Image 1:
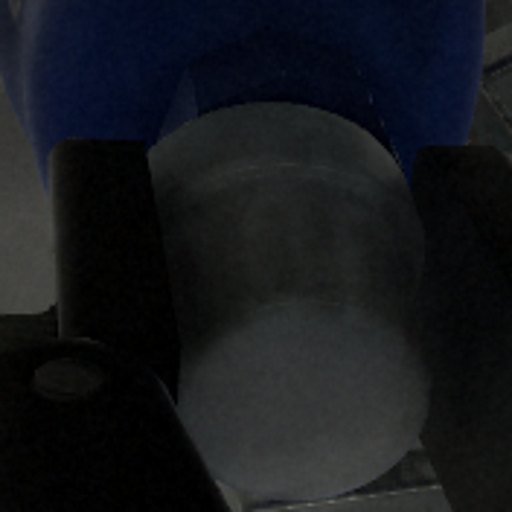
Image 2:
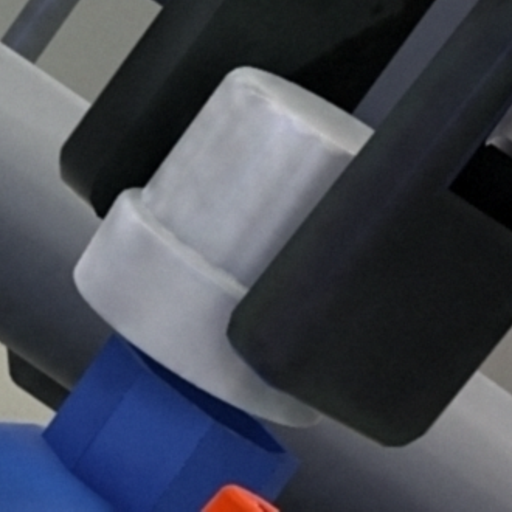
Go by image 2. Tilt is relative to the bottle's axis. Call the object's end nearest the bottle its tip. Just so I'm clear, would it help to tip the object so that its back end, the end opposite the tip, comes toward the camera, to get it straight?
No

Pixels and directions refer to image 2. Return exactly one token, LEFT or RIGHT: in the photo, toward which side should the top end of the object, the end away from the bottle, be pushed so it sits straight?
RIGHT

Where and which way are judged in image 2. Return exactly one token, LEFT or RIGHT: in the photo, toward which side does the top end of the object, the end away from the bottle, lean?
LEFT

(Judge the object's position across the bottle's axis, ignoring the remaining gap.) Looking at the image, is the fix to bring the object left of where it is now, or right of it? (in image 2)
The fix is to bring it right.
